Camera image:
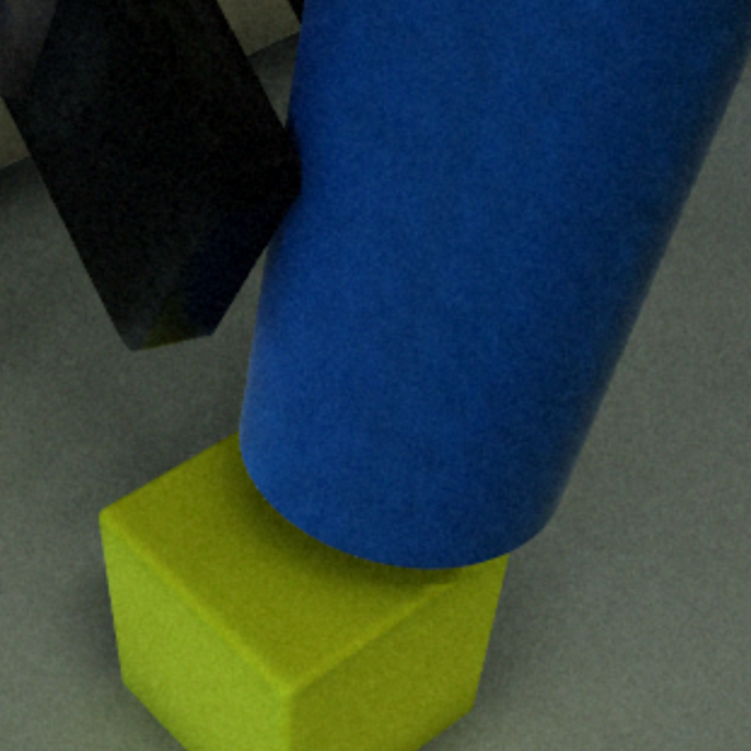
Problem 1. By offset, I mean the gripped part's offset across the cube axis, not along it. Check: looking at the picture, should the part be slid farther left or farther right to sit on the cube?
Farther left

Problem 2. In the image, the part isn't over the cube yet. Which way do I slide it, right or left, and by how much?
Left, 8 mm

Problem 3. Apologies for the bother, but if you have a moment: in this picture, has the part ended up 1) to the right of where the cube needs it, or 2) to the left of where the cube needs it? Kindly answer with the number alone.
1

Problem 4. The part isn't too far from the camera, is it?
Yes, it is.

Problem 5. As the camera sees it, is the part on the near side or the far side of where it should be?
the far side

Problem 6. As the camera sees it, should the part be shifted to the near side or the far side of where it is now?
the near side

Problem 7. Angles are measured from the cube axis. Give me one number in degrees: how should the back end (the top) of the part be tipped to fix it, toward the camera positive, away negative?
+4°

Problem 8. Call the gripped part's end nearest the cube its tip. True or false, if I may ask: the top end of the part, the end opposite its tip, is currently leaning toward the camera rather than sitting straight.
False

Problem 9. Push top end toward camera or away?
toward

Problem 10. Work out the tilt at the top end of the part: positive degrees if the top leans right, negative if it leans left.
+6°

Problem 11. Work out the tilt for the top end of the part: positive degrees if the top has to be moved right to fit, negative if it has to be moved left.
-6°

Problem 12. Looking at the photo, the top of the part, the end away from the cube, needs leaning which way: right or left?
left
